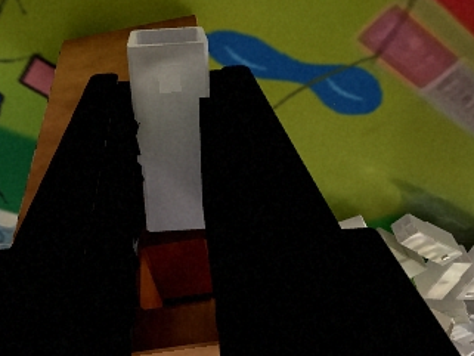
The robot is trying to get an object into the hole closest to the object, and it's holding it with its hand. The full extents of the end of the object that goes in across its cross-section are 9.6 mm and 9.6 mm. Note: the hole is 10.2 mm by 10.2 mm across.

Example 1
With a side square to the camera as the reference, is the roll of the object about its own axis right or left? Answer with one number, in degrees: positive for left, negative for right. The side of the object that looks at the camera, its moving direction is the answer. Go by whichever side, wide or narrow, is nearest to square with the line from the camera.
0.2

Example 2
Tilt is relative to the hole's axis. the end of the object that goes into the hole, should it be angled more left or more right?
right

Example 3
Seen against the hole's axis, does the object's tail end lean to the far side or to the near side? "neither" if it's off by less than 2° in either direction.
far side

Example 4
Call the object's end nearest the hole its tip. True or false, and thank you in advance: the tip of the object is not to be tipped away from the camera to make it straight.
False

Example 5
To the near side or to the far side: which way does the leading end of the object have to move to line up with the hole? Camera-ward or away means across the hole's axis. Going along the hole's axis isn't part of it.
near side

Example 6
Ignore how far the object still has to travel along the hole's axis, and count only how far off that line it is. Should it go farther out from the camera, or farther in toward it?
Farther in toward the camera, 5 mm.

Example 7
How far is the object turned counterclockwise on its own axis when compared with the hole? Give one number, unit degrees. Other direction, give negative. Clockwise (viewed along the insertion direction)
1.1
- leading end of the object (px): (177, 212)
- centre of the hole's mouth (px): (175, 272)
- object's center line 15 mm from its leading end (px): (172, 117)
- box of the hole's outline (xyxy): [140, 237, 213, 310]
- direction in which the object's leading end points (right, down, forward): [0.06, 0.93, 0.37]
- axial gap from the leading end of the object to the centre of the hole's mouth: 6 mm
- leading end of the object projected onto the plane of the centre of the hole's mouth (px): (185, 237)
